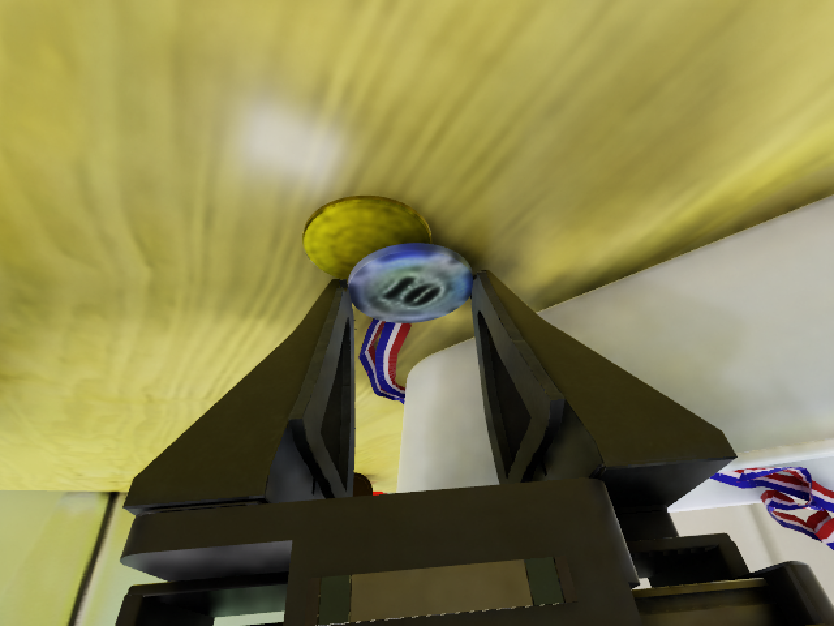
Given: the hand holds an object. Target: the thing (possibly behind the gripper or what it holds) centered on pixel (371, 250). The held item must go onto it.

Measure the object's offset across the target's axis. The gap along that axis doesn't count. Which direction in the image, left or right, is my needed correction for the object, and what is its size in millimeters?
Left, 11.6 mm

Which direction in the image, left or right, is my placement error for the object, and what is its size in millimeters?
Right, 11.6 mm

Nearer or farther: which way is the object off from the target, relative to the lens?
Farther

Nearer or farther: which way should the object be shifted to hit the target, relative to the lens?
Nearer

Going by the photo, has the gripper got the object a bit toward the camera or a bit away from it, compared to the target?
A bit away from the camera, 15.5 mm.
